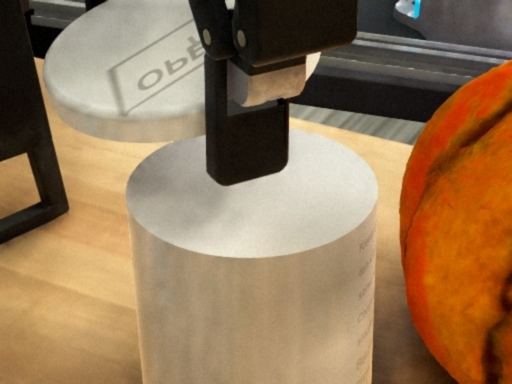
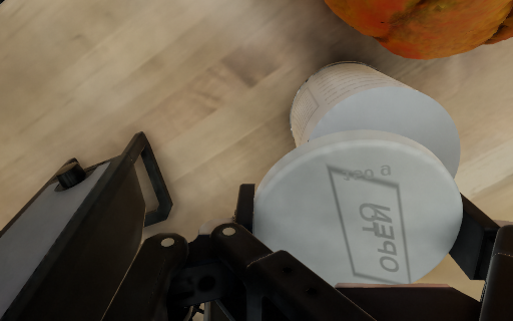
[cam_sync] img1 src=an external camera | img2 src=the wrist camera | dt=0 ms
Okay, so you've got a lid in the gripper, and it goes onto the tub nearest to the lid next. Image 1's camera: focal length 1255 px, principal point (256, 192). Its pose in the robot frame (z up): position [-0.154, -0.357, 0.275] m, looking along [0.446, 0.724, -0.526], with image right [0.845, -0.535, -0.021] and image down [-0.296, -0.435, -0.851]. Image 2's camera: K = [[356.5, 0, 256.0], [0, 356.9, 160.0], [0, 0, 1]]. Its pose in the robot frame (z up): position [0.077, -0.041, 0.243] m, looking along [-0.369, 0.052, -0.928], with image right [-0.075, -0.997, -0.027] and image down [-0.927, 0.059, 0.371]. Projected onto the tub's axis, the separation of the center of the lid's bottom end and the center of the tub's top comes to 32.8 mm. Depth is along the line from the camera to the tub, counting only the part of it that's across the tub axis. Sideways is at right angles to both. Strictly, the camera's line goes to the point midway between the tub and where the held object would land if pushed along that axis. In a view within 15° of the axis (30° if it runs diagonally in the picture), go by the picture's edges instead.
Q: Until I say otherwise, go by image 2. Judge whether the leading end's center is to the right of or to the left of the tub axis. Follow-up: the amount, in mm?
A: left, 22.8 mm
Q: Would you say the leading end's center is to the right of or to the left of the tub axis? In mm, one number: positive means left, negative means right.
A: 22.8
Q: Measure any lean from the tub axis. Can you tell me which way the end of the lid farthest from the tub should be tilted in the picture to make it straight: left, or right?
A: Right
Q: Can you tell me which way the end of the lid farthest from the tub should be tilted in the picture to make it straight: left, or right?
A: Right
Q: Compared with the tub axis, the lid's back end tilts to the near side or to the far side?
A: far side
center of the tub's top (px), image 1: (251, 185)
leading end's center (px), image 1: (184, 64)
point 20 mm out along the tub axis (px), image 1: (249, 125)
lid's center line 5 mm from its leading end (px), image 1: (180, 49)
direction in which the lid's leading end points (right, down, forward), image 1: [0.16, 0.80, 0.58]
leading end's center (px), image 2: (349, 217)
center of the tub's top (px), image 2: (380, 164)
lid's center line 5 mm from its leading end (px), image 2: (352, 226)
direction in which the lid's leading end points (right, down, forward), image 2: [0.03, -0.51, 0.86]
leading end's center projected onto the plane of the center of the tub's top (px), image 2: (335, 182)
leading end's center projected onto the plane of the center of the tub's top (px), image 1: (189, 163)
